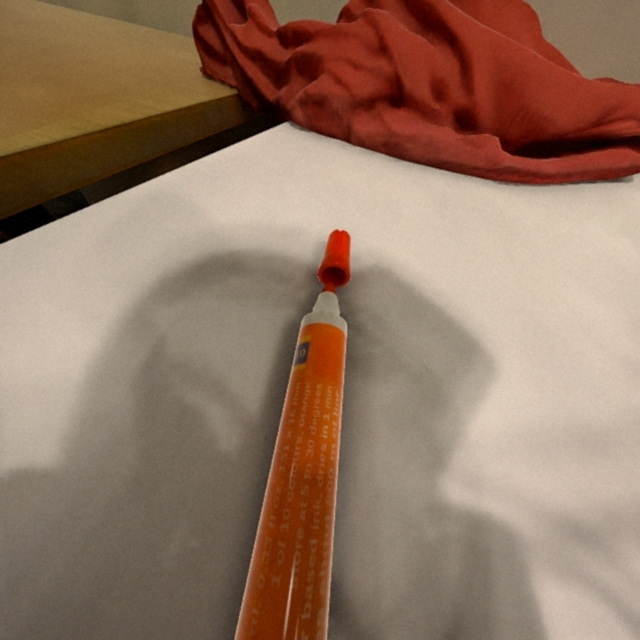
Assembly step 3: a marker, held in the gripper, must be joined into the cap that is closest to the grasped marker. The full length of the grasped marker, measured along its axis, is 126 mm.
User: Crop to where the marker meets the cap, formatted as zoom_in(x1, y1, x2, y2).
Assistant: zoom_in(280, 240, 380, 340)
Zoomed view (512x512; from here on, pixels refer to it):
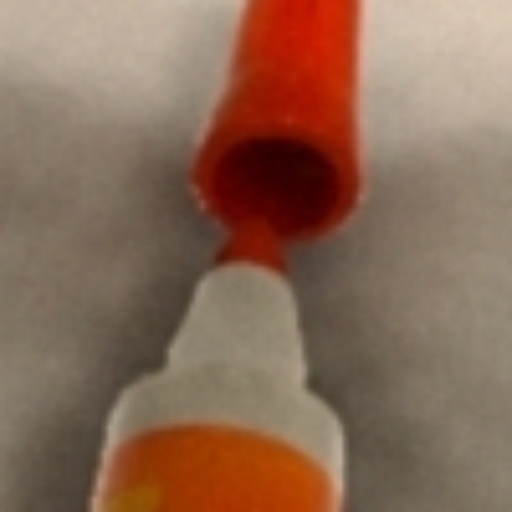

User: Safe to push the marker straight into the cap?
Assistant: Yes. It's lined up and straight, so push it straight in.
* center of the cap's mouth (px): [276, 187]
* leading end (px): [257, 219]
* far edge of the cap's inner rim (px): [268, 232]
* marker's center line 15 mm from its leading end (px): [237, 360]
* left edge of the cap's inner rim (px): [211, 177]
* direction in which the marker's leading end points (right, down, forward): [0.12, -0.80, 0.59]
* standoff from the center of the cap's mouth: 5.5 mm
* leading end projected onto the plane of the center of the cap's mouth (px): [264, 172]
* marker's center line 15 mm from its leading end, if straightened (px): [233, 363]
